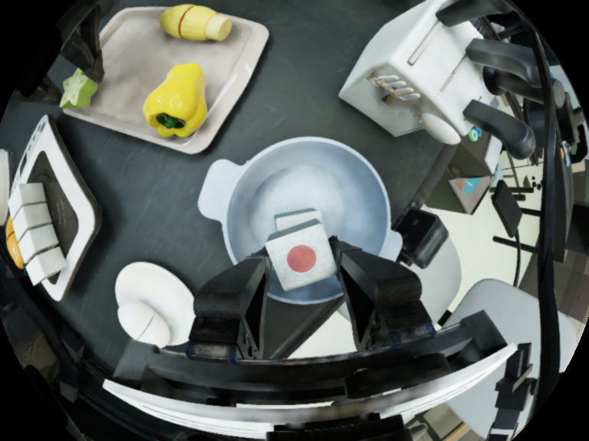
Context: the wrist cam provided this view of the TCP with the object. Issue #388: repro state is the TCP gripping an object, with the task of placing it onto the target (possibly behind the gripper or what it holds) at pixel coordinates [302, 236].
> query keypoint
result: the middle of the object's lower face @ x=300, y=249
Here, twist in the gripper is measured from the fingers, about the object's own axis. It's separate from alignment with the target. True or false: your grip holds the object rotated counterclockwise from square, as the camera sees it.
True
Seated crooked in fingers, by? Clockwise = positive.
-15.8°
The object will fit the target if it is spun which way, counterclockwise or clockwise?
clockwise
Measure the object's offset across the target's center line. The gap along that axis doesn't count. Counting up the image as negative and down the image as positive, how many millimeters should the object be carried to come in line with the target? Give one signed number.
-5 mm
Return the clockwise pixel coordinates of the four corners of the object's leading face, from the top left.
x=267, y=234, x=317, y=217, x=332, y=262, x=285, y=278
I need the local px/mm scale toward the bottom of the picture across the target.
1.2
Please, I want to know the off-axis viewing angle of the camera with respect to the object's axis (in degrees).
17.2
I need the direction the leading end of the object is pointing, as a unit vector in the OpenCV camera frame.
[-0.02, -0.16, 0.99]
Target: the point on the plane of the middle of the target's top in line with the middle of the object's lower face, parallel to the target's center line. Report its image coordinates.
x=296, y=243
